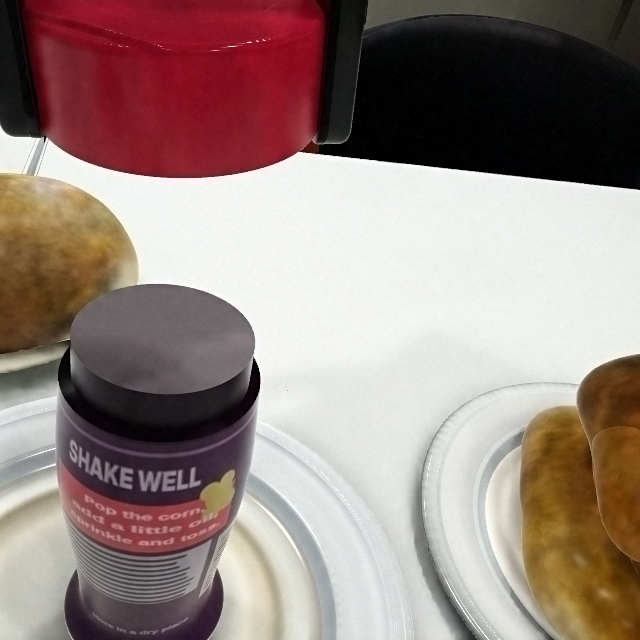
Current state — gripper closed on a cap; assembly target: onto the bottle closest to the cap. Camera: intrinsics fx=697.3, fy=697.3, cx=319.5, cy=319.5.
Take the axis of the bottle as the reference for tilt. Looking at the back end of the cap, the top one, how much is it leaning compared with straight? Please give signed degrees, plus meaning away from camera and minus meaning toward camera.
-3°
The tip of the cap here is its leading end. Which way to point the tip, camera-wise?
Toward the camera.
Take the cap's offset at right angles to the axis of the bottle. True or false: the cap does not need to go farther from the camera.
False
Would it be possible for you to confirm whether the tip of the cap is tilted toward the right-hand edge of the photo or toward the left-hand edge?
It is tilted toward the right-hand edge.
